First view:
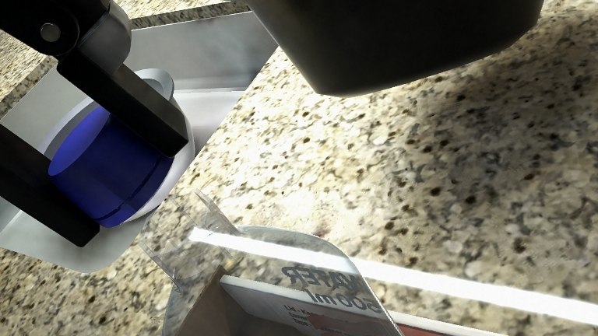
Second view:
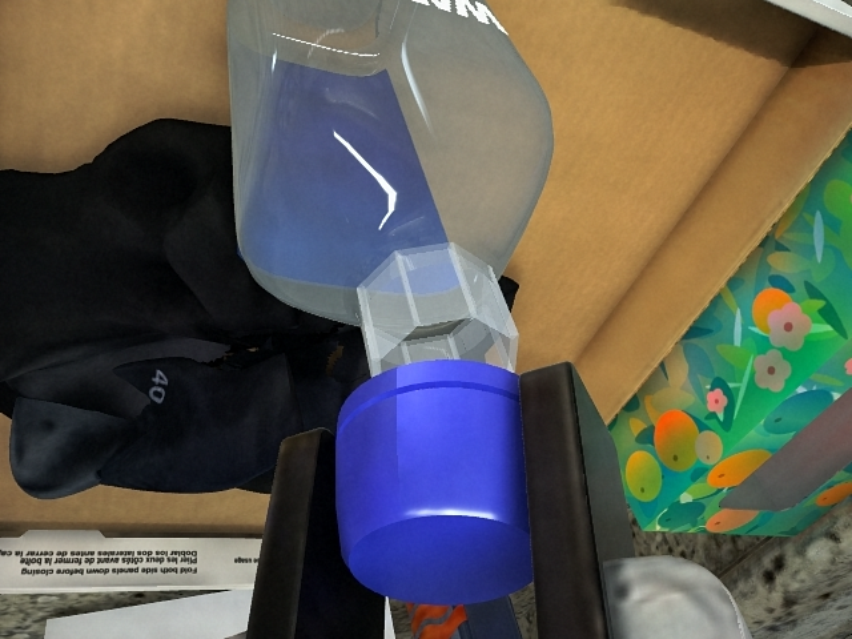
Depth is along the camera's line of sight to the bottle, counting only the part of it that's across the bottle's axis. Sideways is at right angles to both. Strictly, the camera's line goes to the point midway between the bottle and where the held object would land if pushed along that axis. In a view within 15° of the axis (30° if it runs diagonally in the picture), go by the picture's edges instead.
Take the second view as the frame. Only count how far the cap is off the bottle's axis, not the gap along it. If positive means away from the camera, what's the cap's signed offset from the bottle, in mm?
-4.4 mm
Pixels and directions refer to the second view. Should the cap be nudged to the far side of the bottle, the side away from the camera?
Yes
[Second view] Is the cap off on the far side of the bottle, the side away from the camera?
No
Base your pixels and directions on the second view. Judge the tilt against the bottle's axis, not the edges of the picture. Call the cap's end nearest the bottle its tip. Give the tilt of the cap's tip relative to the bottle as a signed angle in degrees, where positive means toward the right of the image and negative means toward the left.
+12°
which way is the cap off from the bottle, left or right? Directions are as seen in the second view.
left
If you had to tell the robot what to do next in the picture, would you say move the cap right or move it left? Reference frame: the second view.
I'd say move it right.
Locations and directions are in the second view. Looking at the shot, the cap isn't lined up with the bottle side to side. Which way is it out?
Left
